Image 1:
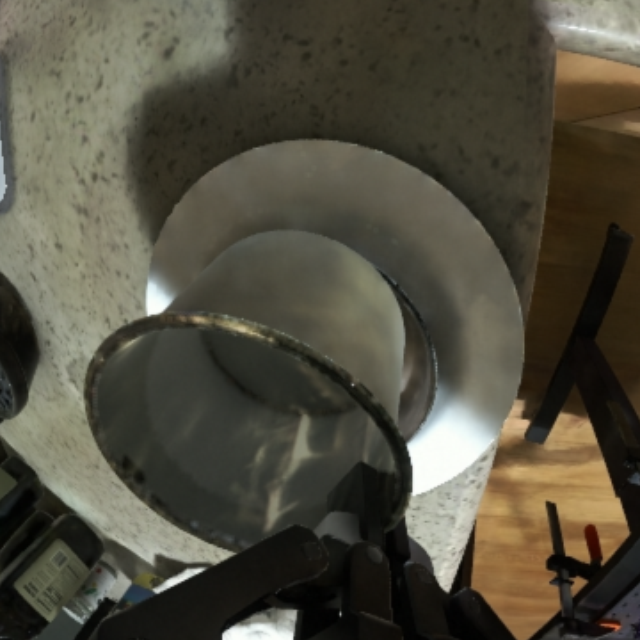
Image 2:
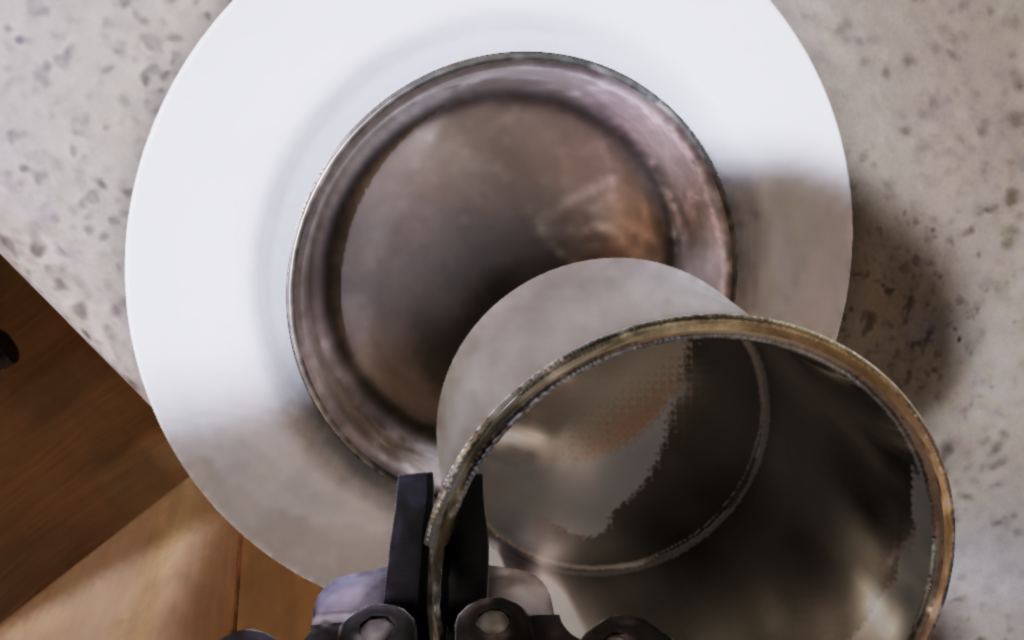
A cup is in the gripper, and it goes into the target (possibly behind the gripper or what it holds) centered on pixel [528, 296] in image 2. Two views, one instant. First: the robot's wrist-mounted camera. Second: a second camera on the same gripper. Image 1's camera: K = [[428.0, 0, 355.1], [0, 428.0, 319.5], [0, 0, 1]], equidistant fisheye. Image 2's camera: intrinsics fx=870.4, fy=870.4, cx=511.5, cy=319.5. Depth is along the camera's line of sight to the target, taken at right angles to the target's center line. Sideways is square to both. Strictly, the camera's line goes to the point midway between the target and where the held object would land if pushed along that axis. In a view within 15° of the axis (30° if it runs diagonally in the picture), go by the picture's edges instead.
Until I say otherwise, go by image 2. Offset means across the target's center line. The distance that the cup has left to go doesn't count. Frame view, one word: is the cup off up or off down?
down
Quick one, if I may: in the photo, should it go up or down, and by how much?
Up, 30.4 mm
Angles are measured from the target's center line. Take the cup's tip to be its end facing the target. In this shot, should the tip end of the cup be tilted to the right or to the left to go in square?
It should be tilted to the left.
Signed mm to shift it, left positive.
15.1 mm
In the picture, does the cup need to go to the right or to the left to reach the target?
It needs to go to the left.
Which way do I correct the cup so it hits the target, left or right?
left
